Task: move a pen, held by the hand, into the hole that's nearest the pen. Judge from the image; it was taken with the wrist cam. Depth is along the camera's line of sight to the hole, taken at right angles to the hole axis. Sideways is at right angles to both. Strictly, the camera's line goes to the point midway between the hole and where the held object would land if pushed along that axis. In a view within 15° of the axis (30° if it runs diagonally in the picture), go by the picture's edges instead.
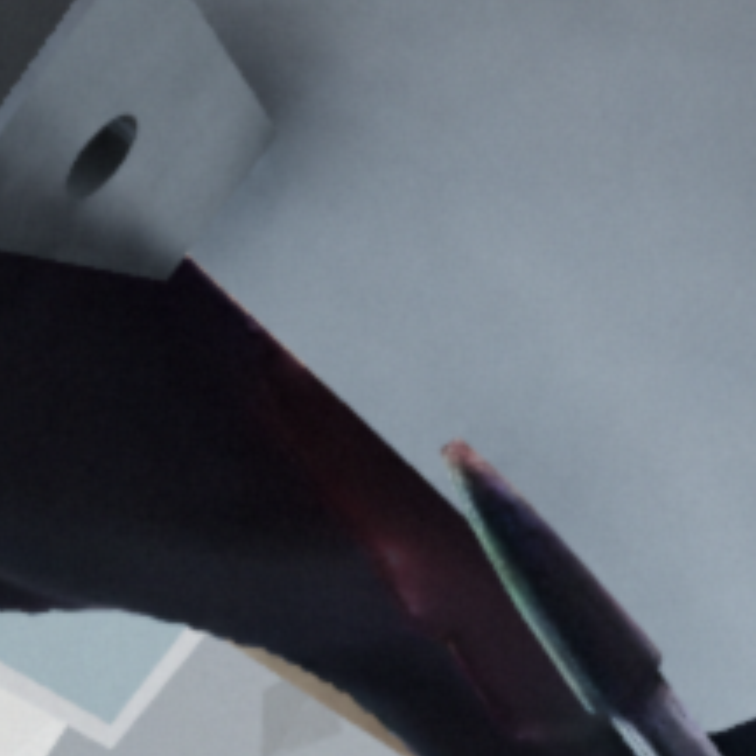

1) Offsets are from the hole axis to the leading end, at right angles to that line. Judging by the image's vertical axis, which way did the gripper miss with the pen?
Up
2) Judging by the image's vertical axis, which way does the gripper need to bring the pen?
Down
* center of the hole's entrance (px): [101, 158]
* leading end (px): [447, 443]
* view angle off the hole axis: 74.1 degrees
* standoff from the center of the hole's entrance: 32.5 mm
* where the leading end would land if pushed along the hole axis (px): [116, 152]
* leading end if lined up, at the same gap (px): [441, 453]
